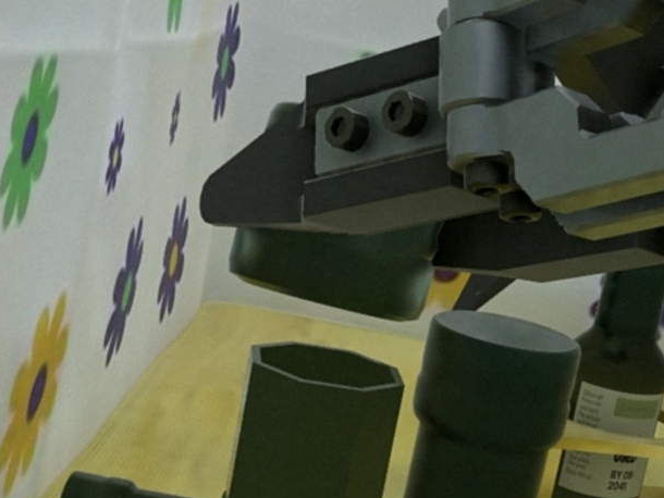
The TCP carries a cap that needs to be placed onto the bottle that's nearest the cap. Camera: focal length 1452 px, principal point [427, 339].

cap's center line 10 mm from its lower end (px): [338, 240]
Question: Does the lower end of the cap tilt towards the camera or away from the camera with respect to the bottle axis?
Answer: towards
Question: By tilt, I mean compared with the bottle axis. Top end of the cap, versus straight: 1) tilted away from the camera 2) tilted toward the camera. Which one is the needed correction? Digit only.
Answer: 2
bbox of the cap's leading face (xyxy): [226, 276, 417, 326]
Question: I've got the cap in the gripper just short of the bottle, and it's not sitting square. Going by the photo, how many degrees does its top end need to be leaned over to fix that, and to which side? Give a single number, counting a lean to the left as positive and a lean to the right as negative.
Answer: 3.8°
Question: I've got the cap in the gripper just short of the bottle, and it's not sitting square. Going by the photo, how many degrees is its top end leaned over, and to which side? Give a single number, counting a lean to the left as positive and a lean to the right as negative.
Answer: -3.8°
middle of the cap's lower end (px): [322, 301]
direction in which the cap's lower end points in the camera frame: [-0.25, 0.97, 0.04]
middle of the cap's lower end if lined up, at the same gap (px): [338, 300]
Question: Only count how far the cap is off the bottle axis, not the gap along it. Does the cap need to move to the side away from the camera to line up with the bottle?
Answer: Yes
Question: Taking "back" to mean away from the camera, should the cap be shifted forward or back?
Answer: back
